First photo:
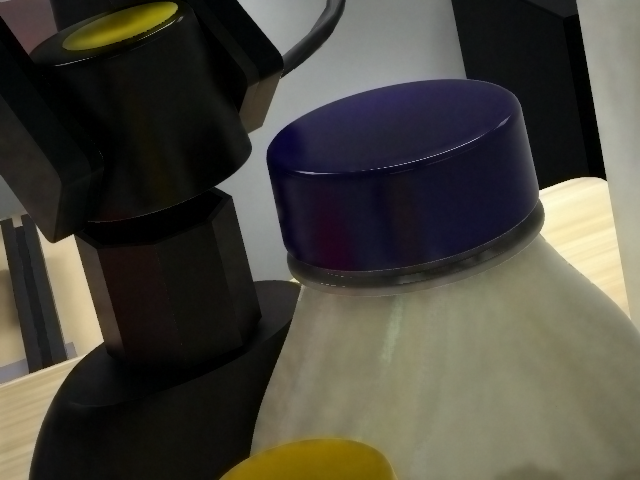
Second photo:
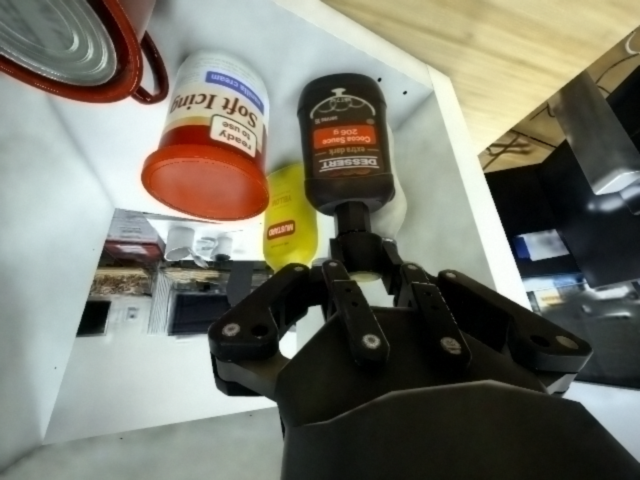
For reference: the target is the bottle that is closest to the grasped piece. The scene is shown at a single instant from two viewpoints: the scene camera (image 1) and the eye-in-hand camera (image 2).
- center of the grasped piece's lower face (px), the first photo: (160, 178)
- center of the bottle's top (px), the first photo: (152, 214)
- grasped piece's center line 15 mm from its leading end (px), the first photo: (129, 95)
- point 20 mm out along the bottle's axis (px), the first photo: (122, 101)
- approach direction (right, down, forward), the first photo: [0.21, 0.90, 0.38]
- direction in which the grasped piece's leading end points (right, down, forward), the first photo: [0.30, 0.88, 0.36]
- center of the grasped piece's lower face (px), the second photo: (359, 241)
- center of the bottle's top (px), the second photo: (353, 236)
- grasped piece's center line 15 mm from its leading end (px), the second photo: (360, 261)
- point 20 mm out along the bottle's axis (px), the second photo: (355, 263)
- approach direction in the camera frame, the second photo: [-0.04, -0.93, 0.37]
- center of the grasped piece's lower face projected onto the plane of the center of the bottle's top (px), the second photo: (358, 235)
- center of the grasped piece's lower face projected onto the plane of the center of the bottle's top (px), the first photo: (167, 204)

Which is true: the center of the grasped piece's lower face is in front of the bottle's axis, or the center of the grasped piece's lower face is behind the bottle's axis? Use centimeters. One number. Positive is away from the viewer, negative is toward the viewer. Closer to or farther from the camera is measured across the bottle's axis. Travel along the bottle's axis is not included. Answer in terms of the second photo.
-0.1

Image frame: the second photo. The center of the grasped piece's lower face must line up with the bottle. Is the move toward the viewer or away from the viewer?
away

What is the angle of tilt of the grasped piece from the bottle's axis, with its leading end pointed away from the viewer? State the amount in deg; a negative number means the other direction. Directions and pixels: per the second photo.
4.2

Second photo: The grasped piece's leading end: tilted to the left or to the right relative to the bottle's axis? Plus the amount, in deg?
3.2° right

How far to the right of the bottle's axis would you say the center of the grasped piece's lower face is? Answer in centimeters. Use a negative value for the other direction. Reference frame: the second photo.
0.4

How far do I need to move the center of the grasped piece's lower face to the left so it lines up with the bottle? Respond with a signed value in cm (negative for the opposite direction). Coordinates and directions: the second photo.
0.4

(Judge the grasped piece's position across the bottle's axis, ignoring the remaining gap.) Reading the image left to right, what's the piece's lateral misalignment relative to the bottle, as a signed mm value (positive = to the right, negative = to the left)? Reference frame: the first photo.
+3 mm

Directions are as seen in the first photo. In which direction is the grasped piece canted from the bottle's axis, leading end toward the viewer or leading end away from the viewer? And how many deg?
1.4° toward
